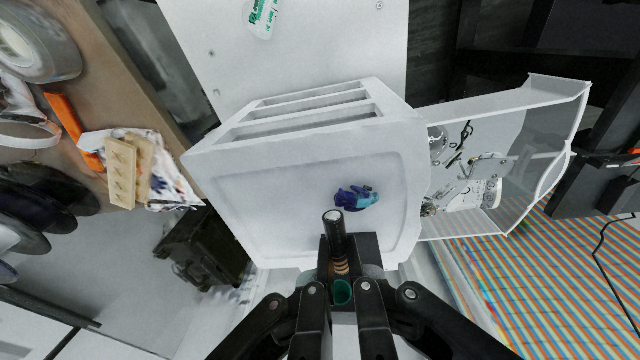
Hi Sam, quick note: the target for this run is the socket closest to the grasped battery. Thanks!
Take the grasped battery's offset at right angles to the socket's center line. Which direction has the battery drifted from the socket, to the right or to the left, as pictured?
It has drifted to the right.

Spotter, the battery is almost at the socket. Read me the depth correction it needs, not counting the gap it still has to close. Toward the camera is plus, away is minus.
+4 mm

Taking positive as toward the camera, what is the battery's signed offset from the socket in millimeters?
-4 mm

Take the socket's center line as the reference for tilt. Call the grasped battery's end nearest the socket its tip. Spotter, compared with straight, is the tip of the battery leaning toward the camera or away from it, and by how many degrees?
Toward the camera, 8°

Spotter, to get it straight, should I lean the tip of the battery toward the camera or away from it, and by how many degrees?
Away from the camera, 8°

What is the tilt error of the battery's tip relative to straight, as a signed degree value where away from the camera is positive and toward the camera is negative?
-8°
